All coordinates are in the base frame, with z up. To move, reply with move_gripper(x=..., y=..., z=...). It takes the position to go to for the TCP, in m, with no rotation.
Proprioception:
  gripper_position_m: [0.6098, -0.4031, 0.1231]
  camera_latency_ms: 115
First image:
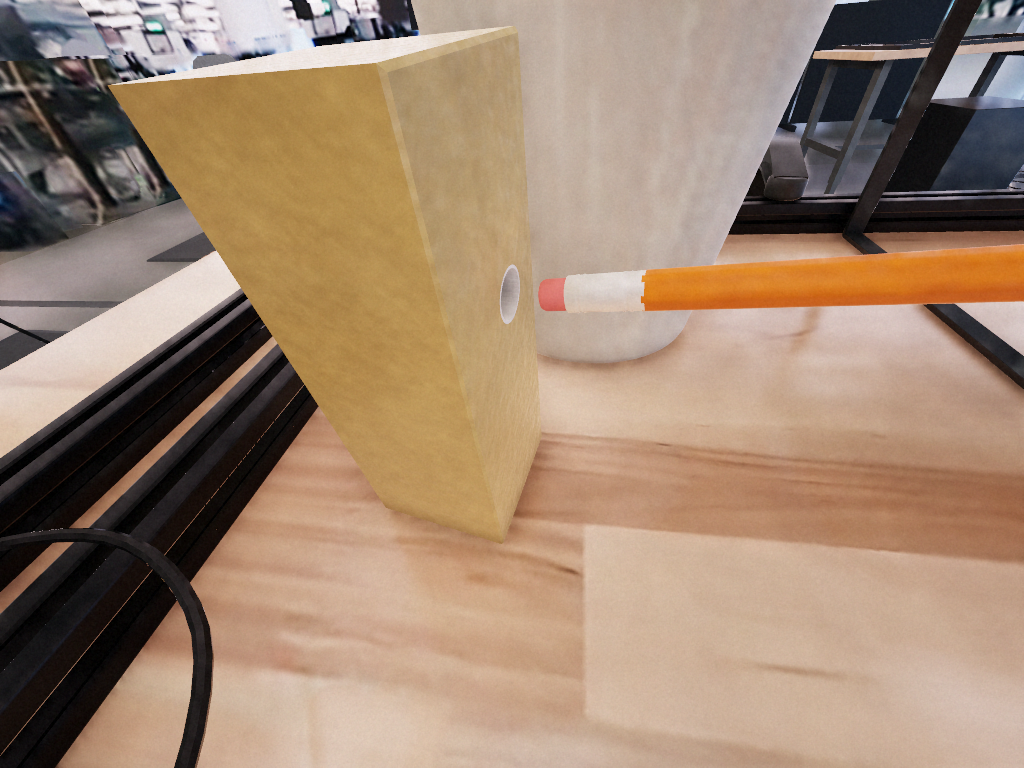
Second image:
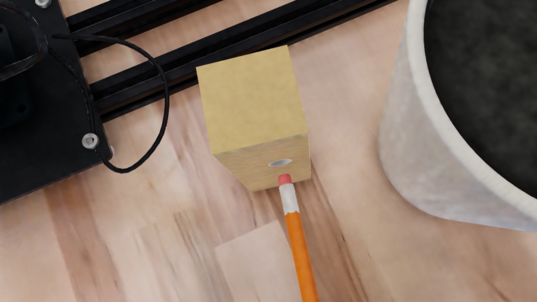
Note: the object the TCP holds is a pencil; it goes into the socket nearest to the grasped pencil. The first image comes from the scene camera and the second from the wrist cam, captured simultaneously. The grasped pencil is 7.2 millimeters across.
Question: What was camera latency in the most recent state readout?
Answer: 115 ms
